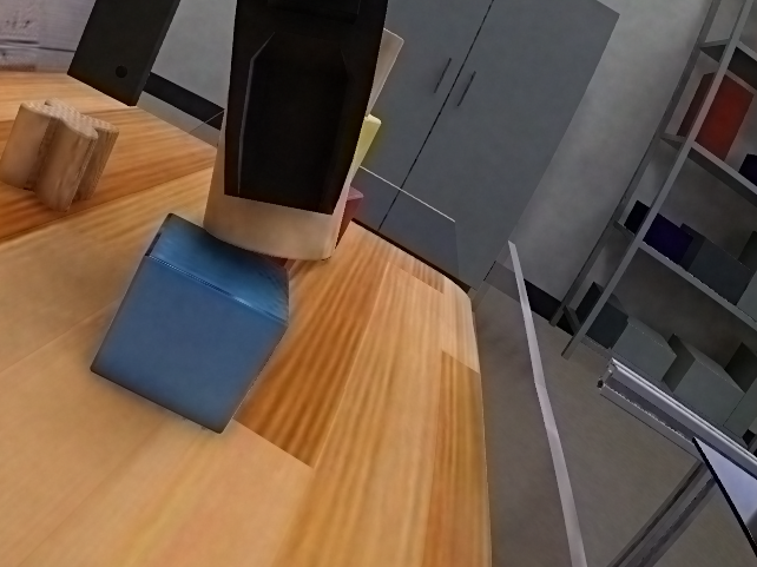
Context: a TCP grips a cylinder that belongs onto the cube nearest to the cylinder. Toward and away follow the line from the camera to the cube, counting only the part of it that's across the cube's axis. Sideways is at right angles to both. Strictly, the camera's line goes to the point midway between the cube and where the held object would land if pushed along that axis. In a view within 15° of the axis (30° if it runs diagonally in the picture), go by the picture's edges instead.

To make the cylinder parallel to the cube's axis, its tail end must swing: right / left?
right
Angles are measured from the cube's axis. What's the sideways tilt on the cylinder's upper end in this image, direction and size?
Left, 15°
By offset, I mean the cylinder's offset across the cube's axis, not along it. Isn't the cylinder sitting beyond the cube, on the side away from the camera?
Yes
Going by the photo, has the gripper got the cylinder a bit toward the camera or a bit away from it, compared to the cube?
A bit away from the camera, 12.0 mm.
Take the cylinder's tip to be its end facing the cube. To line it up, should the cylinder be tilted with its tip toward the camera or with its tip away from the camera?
Tilt it 4° with its tip away from the camera.
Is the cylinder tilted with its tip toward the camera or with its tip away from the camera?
It's tilted 4° with its tip toward the camera.
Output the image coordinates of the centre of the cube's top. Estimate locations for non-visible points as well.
x=224, y=262
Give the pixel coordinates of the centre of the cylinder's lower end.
x=267, y=239
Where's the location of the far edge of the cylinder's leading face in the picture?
x=274, y=226
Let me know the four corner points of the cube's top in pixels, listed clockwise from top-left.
x=168, y=210, x=291, y=269, x=291, y=325, x=143, y=253
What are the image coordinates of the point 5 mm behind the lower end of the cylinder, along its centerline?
x=272, y=217
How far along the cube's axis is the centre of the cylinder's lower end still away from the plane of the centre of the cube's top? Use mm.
4.9 mm
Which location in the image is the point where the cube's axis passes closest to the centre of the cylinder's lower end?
x=235, y=241
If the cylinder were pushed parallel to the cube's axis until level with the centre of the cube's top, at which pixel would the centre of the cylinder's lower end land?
x=257, y=258
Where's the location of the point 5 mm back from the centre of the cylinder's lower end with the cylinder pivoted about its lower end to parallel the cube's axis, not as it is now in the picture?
x=278, y=219
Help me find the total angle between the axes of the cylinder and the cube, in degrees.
15
